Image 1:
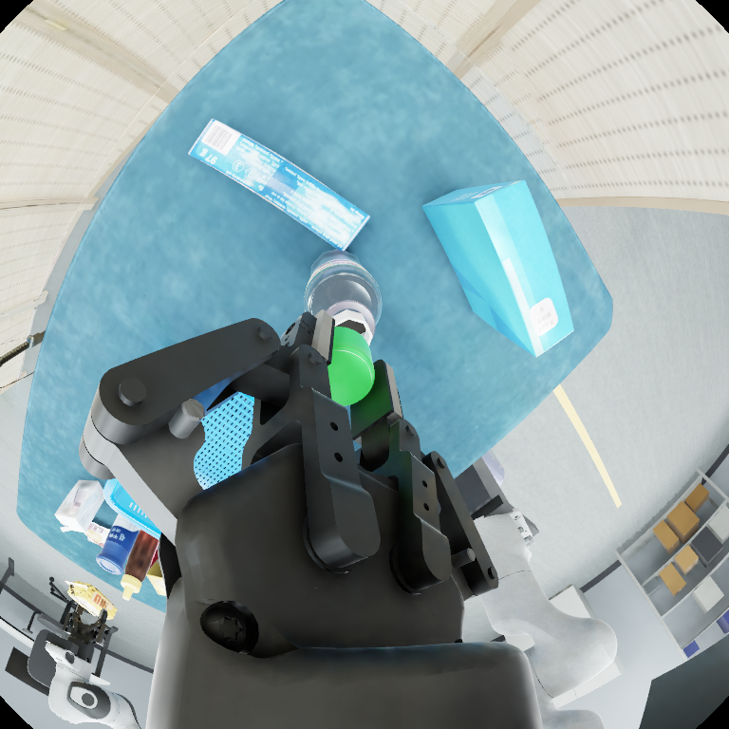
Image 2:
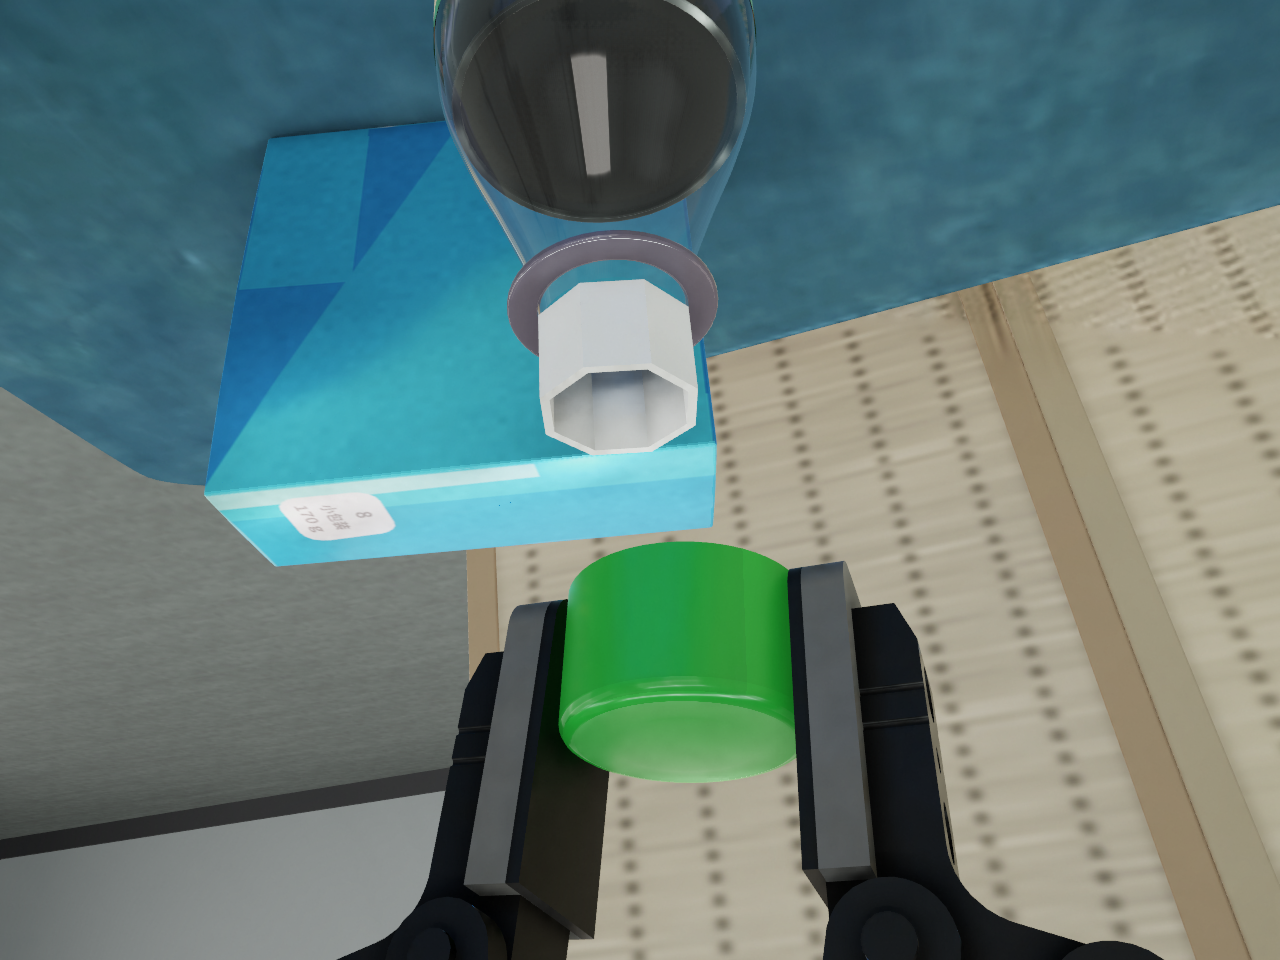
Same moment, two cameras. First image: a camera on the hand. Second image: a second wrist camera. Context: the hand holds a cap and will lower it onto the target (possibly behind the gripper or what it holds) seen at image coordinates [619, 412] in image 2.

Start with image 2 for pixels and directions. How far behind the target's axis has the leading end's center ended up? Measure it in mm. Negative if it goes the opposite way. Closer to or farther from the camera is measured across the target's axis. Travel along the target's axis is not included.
-5.5
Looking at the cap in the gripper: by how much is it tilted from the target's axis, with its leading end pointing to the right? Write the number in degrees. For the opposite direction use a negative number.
5.1
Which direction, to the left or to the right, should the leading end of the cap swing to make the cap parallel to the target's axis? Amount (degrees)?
left, 5.1°
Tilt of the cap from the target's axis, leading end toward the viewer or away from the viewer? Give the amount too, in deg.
away, 4.5°
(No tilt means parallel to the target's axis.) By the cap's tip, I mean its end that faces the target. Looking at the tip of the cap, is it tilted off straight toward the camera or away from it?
Away
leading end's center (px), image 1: (337, 356)
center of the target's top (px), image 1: (350, 338)
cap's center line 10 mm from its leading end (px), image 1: (338, 368)
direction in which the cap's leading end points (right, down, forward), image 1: [-0.08, -0.51, 0.86]
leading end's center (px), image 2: (685, 603)
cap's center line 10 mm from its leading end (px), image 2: (685, 674)
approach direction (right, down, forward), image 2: [-0.06, -0.86, 0.51]
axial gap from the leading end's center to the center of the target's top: 34.7 mm
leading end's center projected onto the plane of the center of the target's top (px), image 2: (665, 387)
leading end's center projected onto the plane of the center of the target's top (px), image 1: (335, 332)
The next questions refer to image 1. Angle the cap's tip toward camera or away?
away
